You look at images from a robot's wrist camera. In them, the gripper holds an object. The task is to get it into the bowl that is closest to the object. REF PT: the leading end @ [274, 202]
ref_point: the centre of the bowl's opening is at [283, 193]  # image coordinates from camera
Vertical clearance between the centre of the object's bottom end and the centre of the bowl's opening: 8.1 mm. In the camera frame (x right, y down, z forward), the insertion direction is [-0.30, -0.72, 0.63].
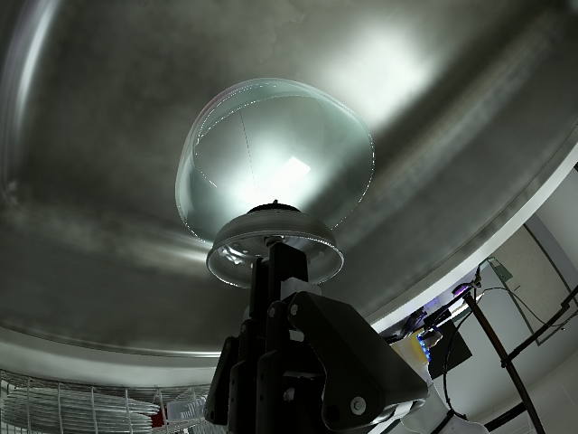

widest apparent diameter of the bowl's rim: 201 px
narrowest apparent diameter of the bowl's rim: 148 px
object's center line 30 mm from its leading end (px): [274, 241]
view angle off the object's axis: 52°
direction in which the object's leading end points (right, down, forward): [-0.04, -0.82, 0.57]

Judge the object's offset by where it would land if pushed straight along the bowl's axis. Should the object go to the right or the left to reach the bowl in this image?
The right

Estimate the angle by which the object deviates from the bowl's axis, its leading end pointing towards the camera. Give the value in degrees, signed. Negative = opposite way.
3

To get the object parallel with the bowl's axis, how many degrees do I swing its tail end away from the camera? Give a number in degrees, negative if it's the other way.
-3

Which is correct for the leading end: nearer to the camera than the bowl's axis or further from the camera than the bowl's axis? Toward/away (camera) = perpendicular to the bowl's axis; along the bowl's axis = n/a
nearer

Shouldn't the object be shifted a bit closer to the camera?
No

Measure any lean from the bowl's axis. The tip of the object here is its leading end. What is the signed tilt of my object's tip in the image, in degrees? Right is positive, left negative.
16°

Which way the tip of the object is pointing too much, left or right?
It points too much to the right.
